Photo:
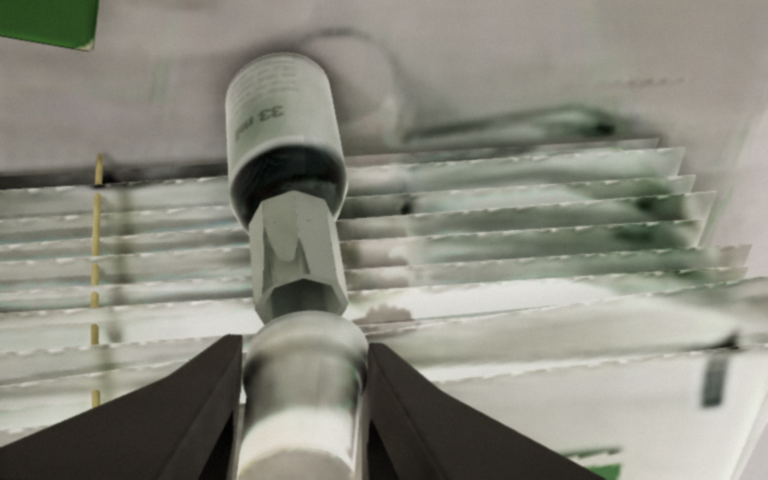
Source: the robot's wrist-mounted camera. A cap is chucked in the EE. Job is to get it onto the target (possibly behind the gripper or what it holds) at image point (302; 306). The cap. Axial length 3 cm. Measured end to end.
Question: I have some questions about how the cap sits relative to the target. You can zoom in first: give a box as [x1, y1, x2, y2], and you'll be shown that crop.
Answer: [140, 180, 440, 480]
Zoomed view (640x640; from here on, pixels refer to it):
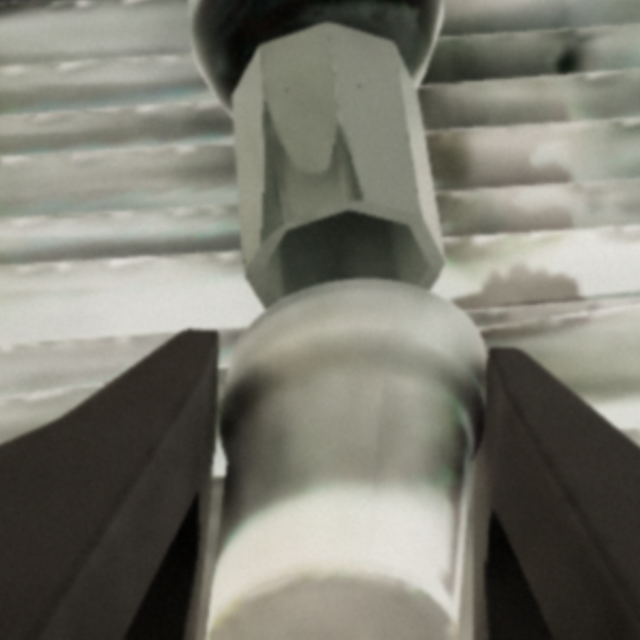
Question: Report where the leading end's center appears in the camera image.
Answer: (358, 366)
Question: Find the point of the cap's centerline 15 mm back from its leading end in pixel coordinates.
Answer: (345, 499)
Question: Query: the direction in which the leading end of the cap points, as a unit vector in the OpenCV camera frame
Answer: [0.00, -0.60, 0.80]
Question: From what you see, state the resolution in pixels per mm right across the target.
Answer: 11.6
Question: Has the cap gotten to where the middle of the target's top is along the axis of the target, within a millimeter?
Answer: No
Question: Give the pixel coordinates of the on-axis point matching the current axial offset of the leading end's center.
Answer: (356, 345)
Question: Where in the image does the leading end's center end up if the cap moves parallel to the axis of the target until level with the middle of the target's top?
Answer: (348, 290)
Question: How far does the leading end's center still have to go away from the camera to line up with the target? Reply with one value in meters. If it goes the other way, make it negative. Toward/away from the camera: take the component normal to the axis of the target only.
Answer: -0.0026
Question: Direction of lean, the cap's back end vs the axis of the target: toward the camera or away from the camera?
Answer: Toward
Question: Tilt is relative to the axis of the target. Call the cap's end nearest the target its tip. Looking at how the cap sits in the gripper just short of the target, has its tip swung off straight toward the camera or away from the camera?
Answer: Its tip has swung 6.4° away from the camera.
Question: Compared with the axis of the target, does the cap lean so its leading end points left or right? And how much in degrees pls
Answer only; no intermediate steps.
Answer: 9.0° right
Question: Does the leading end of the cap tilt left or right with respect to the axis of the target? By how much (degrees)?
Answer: 9.0° right
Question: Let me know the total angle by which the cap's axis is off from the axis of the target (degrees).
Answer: 11.0
